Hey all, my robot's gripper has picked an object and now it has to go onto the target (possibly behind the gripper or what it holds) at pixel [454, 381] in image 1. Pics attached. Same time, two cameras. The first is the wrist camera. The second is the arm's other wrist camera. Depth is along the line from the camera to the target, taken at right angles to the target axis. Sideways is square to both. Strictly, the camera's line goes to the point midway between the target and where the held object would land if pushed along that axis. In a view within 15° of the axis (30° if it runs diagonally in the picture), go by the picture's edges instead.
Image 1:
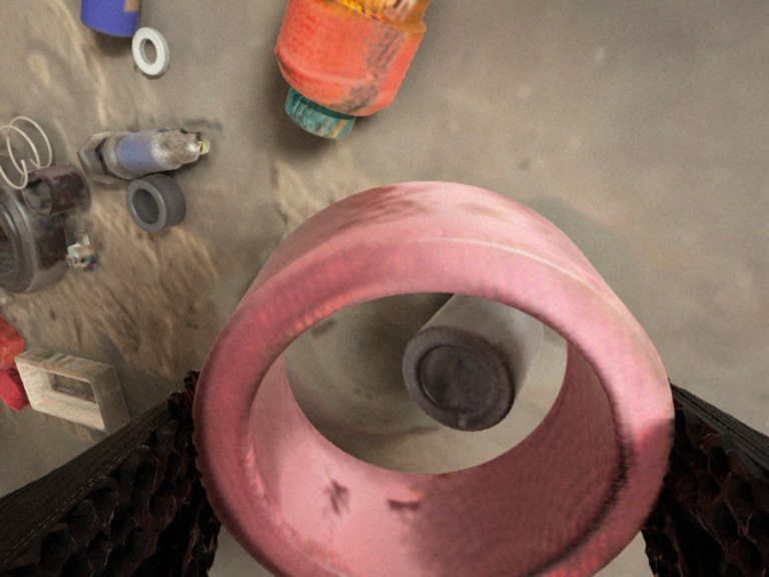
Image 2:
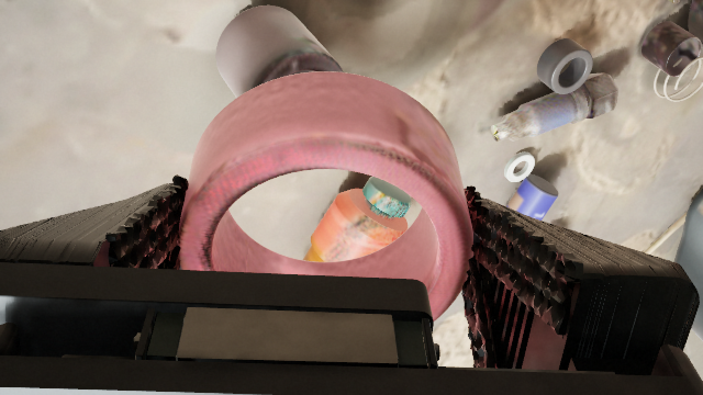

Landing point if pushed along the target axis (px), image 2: [297, 147]
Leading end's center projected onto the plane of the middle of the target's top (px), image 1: [458, 321]

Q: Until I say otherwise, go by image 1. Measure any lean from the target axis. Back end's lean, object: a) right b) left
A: a
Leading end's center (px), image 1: [423, 361]

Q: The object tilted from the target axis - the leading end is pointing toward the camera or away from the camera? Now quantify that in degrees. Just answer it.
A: Away, 13°

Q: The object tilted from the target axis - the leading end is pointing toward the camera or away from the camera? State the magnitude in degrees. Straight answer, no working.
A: Away, 13°
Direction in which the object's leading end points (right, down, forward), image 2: [-0.03, -0.63, 0.78]
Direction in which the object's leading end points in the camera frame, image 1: [0.04, -0.40, 0.92]
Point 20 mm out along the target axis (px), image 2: [333, 139]
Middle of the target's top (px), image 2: [300, 99]
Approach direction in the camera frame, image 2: [-0.44, -0.59, 0.68]
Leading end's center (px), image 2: [325, 186]
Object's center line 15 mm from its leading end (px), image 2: [325, 223]
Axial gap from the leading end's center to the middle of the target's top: 0.019 m
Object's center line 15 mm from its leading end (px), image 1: [425, 406]
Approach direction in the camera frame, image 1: [0.46, -0.36, 0.81]

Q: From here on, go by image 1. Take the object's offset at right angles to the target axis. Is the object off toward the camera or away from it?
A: toward
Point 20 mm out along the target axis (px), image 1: [419, 430]
